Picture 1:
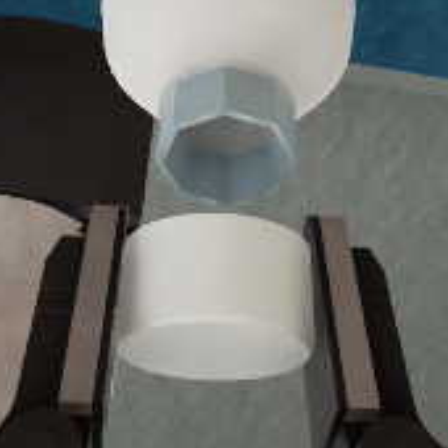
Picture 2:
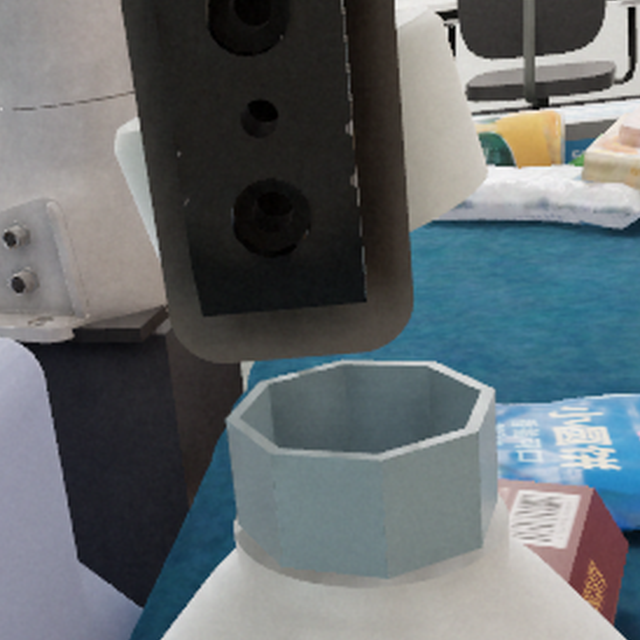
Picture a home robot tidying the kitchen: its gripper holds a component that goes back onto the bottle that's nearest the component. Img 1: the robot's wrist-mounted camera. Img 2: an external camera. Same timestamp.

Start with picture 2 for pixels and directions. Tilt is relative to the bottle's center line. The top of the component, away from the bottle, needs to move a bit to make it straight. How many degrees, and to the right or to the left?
14° to the right

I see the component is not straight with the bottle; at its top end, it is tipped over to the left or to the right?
It is tipped to the left.

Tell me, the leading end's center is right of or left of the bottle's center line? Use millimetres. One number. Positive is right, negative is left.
-2.5

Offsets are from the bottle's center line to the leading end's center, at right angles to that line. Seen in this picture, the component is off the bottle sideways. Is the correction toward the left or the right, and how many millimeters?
Toward the right, 2.5 mm

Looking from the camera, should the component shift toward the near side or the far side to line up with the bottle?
Near side
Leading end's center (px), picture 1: (217, 254)
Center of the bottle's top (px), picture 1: (227, 161)
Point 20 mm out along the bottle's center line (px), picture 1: (226, 241)
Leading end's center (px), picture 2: (322, 223)
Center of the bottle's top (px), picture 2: (359, 404)
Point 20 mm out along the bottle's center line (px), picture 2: (346, 233)
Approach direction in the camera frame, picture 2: [0.14, 0.93, 0.35]
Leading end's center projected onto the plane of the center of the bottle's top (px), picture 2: (336, 400)
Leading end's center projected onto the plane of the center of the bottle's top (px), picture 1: (219, 169)

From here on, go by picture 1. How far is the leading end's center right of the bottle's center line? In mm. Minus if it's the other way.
-1.7

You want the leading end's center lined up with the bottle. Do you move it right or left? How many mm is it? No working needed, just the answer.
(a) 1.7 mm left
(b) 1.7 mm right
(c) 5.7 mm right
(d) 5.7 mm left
b

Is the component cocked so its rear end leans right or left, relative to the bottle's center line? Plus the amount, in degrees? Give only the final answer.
1 deg left

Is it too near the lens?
No
